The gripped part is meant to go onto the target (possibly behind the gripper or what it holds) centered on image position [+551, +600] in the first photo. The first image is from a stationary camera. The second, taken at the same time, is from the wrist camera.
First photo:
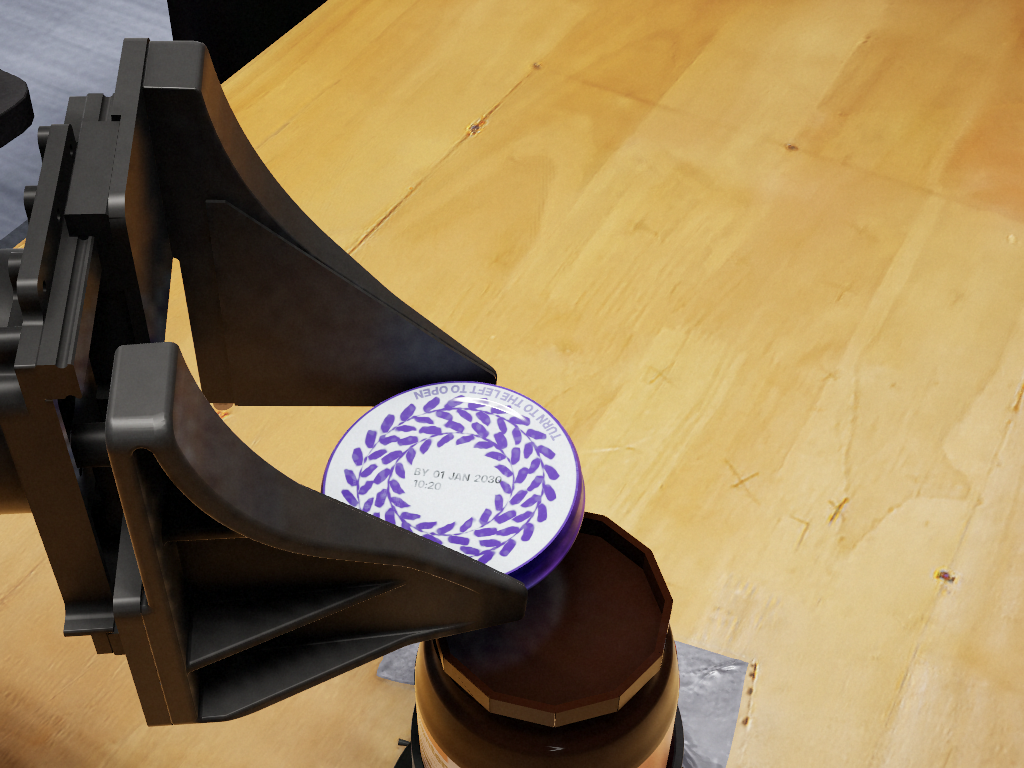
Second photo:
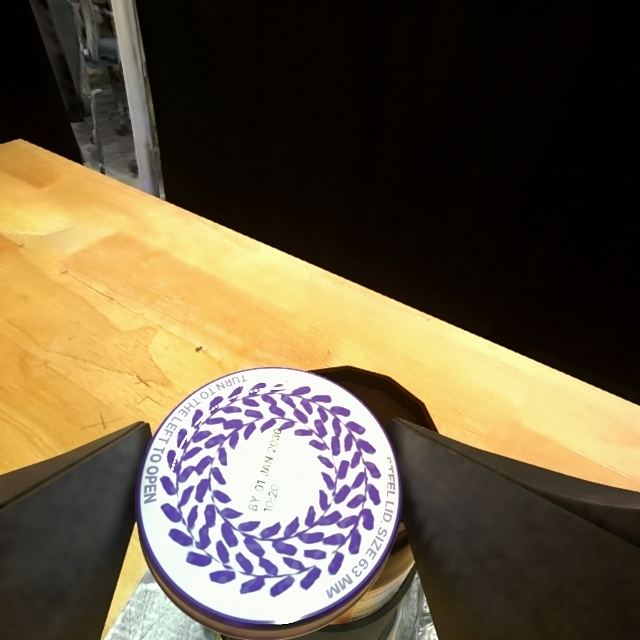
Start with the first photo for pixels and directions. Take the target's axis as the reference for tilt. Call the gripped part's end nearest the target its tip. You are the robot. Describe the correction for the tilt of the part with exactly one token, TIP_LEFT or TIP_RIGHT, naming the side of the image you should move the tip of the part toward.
TIP_LEFT

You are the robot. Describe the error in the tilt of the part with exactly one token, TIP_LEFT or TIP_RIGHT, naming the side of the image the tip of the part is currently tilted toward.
TIP_RIGHT

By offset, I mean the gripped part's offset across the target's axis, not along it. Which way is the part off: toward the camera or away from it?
Away from the camera, 23.0 mm.

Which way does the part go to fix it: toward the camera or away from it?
Toward the camera, 23.0 mm.

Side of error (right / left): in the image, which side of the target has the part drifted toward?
Left

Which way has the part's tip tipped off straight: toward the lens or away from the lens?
Away from the lens, by 2.0°.

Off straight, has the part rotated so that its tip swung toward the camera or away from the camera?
Away from the camera

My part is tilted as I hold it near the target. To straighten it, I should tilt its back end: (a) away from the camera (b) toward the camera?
a
